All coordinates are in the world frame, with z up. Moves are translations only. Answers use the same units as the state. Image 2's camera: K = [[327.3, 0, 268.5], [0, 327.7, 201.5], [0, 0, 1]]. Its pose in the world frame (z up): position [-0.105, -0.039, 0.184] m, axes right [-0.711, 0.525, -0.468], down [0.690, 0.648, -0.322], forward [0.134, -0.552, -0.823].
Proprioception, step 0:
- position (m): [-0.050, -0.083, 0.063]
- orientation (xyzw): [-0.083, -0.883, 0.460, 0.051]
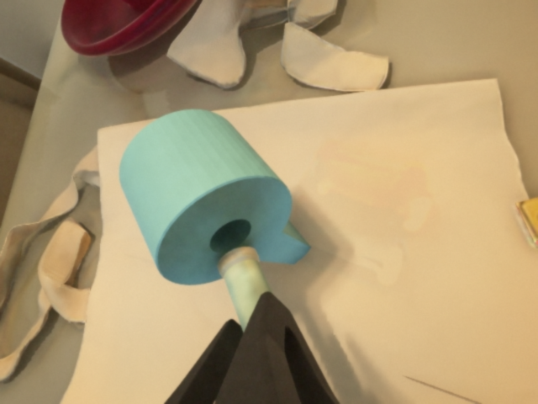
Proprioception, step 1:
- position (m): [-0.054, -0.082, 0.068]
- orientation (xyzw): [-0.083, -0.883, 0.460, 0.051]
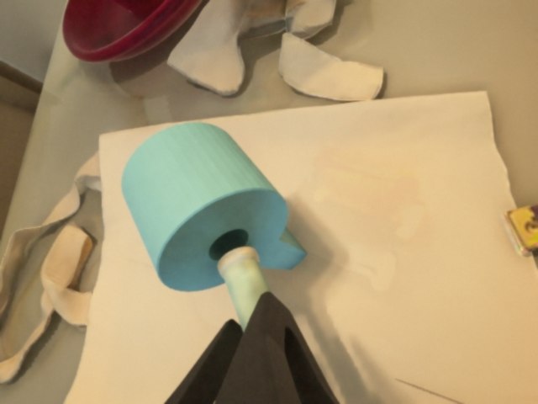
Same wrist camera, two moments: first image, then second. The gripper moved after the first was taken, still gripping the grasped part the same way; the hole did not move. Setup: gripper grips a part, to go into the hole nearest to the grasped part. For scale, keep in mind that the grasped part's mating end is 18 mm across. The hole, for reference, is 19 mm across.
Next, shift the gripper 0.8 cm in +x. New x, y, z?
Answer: [-0.046, -0.082, 0.068]
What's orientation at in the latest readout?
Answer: [-0.083, -0.883, 0.460, 0.051]
